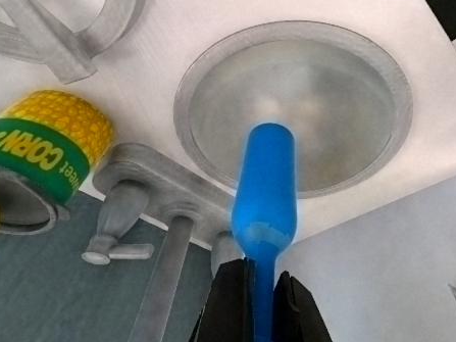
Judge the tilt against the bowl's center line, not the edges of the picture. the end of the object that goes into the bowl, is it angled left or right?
right
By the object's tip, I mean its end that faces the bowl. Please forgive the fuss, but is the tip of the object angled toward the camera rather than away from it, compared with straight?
No
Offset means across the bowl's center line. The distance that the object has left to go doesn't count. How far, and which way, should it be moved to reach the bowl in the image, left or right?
13.2 mm right
